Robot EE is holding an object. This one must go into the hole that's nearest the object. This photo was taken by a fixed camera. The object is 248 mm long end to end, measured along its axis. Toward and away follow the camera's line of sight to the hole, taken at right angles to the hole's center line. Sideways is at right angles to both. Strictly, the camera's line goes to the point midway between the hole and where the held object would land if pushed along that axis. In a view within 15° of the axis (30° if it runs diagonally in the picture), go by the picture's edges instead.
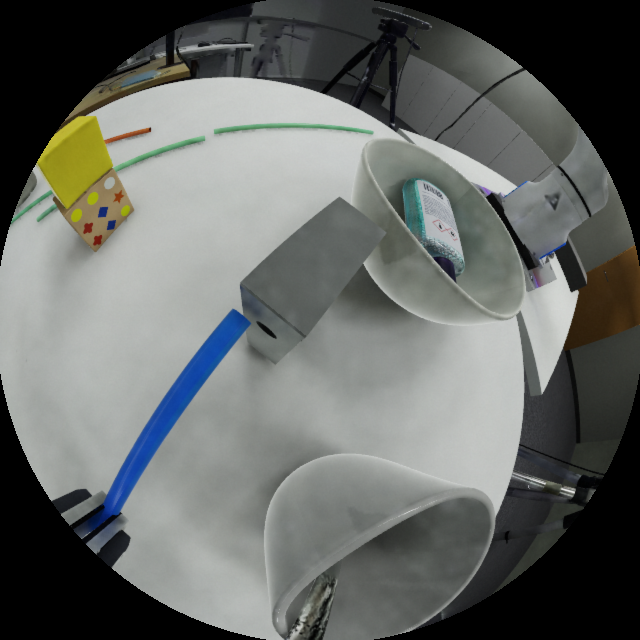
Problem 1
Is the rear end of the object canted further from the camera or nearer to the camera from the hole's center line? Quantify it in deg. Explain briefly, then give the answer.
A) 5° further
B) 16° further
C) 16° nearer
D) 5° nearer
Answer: If it were straight, the object would be seen about 79° from end-on
It's seen about 84° from end-on
Its rear end leans 84 - 79 = 5° further from the camera, so its leading end points nearer to the camera
Answer: A
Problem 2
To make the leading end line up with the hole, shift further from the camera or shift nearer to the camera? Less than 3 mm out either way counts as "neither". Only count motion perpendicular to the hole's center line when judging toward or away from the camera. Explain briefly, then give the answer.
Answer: Leading end at (242, 315), hole at (266, 330)
Gap along the axis ≈ 3.3 mm
Pushed straight in, it lands at (248, 308)
Its miss has a component of 4.1 px nearer to the camera
Scale that way ≈ 0.64 px/mm
Offset = 4.1 / 0.64 = 6.4 mm
Answer: further
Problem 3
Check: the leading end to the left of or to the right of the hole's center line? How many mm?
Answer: left, 9.5 mm
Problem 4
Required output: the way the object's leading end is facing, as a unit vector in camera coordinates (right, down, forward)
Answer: [0.58, -0.75, 0.31]
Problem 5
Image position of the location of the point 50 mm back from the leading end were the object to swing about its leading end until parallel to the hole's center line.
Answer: (150, 431)
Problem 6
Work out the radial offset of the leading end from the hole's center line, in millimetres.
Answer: 11.5 mm
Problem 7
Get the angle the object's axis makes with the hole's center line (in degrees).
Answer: 5°
